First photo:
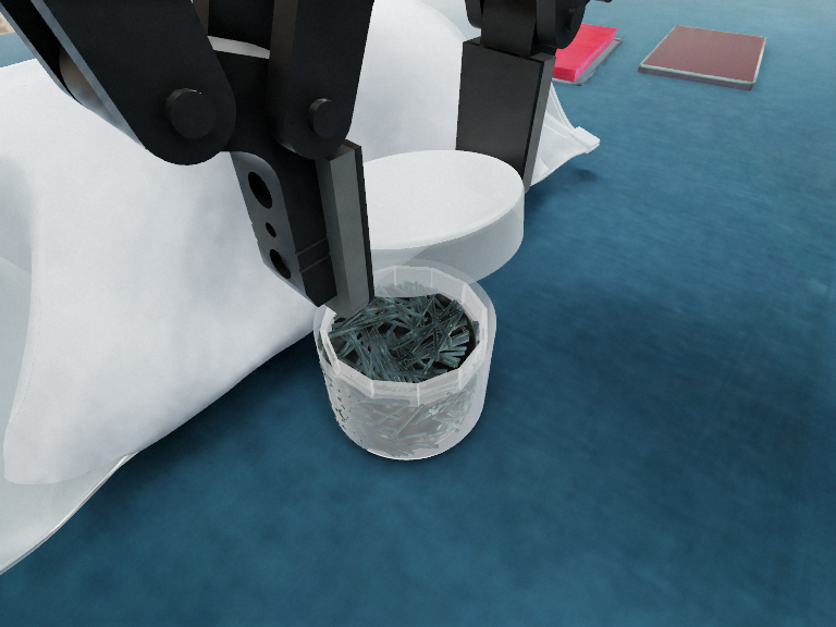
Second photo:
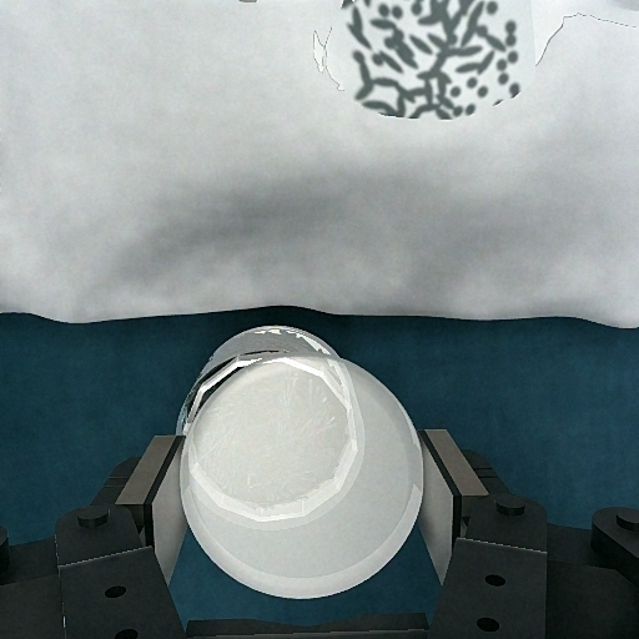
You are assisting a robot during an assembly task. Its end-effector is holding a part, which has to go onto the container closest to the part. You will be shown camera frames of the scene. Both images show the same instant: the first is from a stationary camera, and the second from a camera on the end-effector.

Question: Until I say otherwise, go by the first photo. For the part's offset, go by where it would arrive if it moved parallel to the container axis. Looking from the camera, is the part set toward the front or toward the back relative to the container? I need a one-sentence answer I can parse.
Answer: It is set toward the back.

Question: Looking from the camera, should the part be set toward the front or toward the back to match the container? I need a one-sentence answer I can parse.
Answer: It should be set toward the front.

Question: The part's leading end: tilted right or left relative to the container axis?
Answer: right

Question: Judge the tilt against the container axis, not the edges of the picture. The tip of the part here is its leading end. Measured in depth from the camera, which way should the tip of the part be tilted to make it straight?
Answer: Away from the camera

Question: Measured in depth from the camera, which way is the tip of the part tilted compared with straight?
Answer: Toward the camera

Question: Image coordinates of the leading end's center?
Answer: [417, 234]

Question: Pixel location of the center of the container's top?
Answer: [405, 319]

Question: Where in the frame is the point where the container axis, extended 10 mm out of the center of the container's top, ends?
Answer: [404, 293]

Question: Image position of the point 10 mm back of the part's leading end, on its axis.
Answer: [412, 198]

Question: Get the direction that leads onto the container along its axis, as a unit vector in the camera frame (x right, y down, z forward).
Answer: [0.01, 0.70, 0.72]

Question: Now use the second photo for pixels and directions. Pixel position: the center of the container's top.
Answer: [270, 440]

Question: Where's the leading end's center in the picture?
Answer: [302, 464]

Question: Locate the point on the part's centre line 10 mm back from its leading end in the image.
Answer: [302, 475]

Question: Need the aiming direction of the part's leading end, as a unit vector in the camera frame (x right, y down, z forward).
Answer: [-0.03, -0.01, 1.00]

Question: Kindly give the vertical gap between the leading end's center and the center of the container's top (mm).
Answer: 23.4 mm

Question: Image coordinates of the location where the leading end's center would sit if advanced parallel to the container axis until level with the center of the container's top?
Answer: [302, 430]

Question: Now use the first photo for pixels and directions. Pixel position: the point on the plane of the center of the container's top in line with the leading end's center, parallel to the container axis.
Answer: [418, 298]
